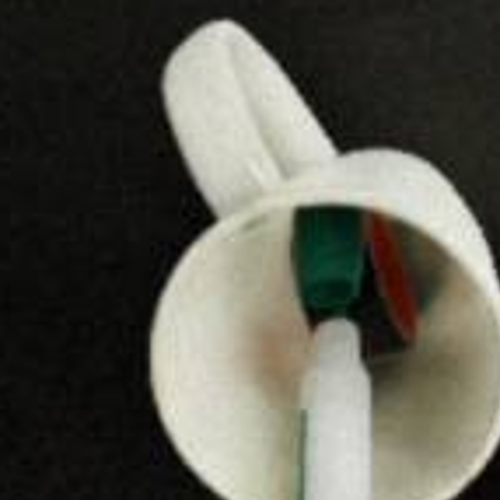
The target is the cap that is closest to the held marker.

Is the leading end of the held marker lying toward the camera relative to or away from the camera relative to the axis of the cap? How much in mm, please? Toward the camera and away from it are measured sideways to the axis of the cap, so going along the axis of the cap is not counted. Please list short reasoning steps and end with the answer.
Leading end at [336, 306], cap at [327, 292]
Gap along the axis ≈ 3.0 mm
Pushed straight in, it lands at [337, 295]
Its miss has a component of 3.4 px away from the camera
Scale that way ≈ 1.95 px/mm
Offset = 3.4 / 1.95 = 1.7 mm
Answer: 1.7 mm away

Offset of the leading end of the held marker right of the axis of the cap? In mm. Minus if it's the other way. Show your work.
Leading end at [336, 306], cap at [327, 292]
Gap along the axis ≈ 3.0 mm
Pushed straight in, it lands at [337, 295]
Its miss has a component of 9.5 px right
Scale that way ≈ 3.86 px/mm
Offset = 9.5 / 3.86 = 2.5 mm
Answer: 2.5
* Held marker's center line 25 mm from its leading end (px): [335, 393]
